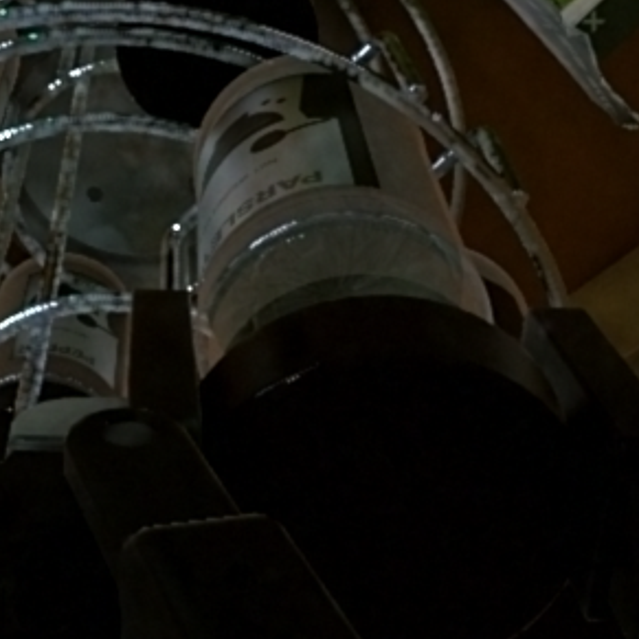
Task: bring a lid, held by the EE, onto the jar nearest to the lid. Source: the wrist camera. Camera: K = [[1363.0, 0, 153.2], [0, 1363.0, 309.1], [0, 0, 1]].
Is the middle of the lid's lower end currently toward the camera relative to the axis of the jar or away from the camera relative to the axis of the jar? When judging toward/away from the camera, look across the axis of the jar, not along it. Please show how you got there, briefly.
Leading end at (367, 463), jar at (344, 349)
Gap along the axis ≈ 44.6 mm
Pushed straight on, it lands at (331, 282)
Its miss has a component of 68.1 px toward the camera
Scale that way ≈ 5.98 px/mm
Offset = 68.1 / 5.98 = 11.4 mm
So: toward
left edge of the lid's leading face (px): (177, 497)
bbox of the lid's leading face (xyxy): [173, 294, 564, 610]
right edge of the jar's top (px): (493, 320)
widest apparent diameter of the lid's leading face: 392 px
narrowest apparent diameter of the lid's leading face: 314 px
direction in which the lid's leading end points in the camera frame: [0.02, -0.49, 0.87]
